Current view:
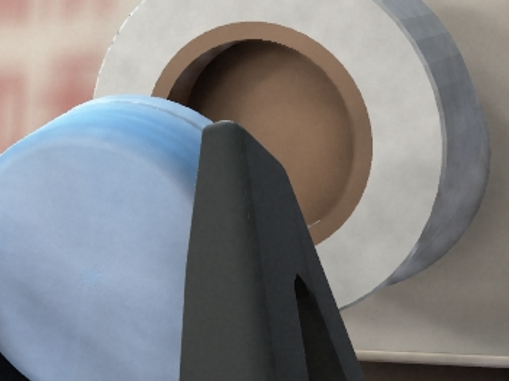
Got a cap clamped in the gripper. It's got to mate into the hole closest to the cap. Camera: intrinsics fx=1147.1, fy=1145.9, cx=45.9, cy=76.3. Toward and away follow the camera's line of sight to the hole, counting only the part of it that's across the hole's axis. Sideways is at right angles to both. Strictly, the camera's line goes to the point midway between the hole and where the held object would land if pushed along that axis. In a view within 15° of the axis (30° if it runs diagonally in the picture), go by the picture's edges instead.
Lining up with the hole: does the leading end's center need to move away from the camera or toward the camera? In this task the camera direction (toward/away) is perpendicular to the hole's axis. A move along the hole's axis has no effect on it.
away
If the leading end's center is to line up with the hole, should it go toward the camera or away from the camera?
away
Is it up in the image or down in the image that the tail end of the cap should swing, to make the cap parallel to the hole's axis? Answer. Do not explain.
up
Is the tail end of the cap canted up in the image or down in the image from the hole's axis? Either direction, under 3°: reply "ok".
down
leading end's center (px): x=141, y=226
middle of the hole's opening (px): x=253, y=140
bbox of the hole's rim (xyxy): [160, 39, 353, 240]
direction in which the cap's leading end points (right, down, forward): [0.41, -0.20, 0.89]
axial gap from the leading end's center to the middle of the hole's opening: 54.0 mm
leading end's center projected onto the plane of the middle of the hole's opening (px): x=297, y=155
